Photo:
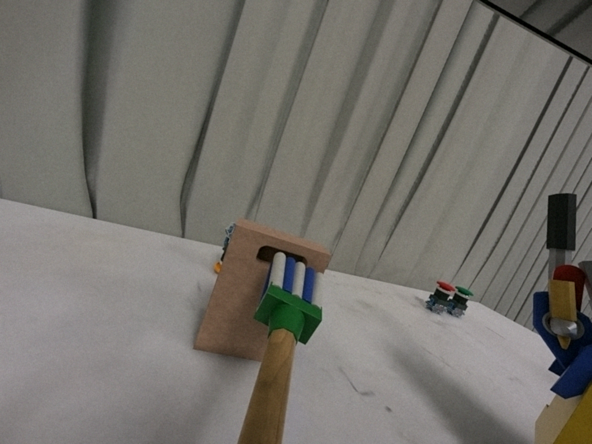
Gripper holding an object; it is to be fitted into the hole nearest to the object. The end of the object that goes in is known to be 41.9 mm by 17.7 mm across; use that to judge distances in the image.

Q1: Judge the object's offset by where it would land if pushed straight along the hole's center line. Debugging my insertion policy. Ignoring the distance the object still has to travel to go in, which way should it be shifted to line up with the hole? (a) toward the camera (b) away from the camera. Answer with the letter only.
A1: a
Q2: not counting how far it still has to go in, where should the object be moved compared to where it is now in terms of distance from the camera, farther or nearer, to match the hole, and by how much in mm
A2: nearer, 3.2 mm
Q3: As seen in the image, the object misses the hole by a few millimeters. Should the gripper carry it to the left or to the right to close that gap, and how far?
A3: To the left, 9.4 mm
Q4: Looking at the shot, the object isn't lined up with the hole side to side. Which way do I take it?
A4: Left
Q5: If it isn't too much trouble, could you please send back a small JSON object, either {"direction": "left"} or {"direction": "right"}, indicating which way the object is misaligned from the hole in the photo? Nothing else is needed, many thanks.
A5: {"direction": "right"}
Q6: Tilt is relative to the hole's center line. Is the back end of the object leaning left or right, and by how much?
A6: Left, 16°
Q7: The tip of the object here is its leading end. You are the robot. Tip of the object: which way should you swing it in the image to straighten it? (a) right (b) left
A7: b
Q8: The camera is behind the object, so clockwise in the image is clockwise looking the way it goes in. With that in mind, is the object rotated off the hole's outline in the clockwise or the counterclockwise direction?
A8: It's rotated off in the clockwise direction.
